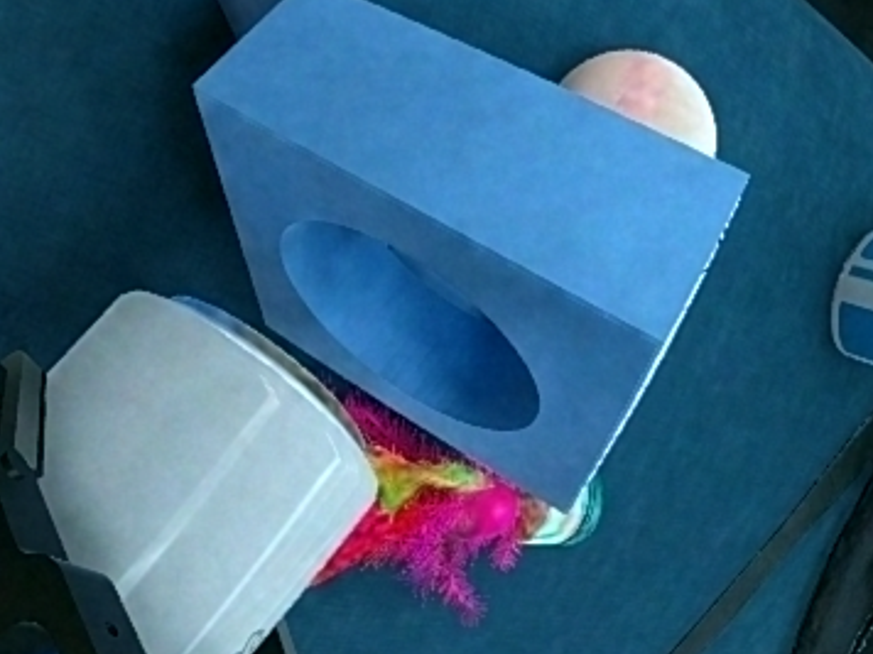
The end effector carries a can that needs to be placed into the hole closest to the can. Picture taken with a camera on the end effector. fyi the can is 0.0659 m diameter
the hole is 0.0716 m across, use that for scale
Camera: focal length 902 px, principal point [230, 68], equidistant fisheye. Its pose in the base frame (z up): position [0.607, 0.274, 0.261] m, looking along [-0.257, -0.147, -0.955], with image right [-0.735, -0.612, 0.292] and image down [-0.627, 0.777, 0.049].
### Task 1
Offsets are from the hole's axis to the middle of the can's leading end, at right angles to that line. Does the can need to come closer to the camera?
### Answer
No.
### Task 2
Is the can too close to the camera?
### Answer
Yes.
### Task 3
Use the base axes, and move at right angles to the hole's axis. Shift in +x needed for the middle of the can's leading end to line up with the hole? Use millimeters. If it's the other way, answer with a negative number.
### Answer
-19.9
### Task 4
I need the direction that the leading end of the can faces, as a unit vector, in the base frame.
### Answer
[-0.17, -0.95, -0.27]
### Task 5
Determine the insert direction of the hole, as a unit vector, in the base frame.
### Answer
[-0.20, -0.95, -0.26]
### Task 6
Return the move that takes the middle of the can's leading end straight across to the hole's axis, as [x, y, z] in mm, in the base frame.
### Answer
[-19.9, 4.2, -0.2]
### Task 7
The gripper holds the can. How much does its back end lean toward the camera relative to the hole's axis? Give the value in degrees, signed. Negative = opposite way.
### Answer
0
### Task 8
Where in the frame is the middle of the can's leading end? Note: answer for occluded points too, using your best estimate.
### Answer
[266, 375]
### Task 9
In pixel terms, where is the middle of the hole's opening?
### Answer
[403, 333]
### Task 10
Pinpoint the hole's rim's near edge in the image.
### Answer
[451, 285]
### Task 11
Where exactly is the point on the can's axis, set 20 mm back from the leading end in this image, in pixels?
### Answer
[203, 449]
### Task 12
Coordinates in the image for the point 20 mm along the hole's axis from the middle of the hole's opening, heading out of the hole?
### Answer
[350, 400]
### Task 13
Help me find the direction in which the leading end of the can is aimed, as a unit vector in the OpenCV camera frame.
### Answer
[0.63, -0.64, 0.44]
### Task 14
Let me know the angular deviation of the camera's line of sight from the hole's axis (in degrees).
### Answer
69°
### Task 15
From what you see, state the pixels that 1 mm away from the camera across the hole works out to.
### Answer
1.6
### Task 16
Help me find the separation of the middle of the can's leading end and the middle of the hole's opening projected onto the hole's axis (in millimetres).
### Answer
30.2 mm
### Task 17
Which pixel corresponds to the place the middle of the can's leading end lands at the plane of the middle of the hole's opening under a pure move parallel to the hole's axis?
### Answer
[355, 271]
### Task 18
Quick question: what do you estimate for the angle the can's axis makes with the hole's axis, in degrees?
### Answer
2°
